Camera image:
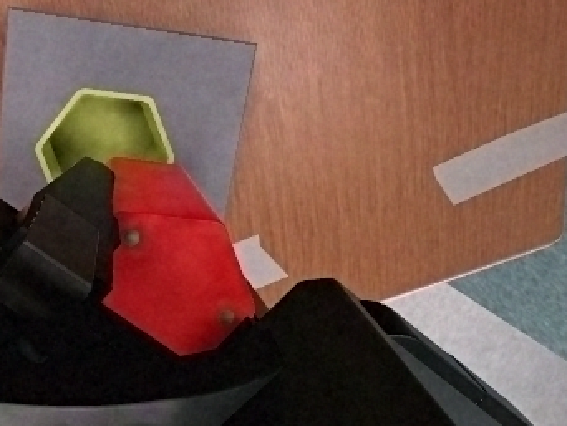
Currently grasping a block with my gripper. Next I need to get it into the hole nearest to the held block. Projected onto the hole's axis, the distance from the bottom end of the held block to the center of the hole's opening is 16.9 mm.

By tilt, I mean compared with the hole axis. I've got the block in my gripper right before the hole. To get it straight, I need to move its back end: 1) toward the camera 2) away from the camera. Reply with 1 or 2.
2

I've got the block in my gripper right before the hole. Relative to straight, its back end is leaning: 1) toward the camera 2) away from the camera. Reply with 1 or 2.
1

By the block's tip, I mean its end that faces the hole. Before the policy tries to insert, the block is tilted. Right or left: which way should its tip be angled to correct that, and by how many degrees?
Left, 4.0 degrees

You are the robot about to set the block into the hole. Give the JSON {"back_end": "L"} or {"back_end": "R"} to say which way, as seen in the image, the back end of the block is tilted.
{"back_end": "L"}

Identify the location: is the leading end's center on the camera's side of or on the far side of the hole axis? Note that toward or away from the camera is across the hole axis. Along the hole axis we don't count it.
far side

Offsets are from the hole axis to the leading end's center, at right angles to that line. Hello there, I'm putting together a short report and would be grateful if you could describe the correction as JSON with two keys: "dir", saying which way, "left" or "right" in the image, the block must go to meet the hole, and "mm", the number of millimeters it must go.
{"dir": "left", "mm": 2.6}

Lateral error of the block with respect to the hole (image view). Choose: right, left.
Right
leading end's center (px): [135, 220]
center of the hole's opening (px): [105, 154]
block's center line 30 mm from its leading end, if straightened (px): [158, 284]
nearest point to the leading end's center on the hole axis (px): [110, 172]
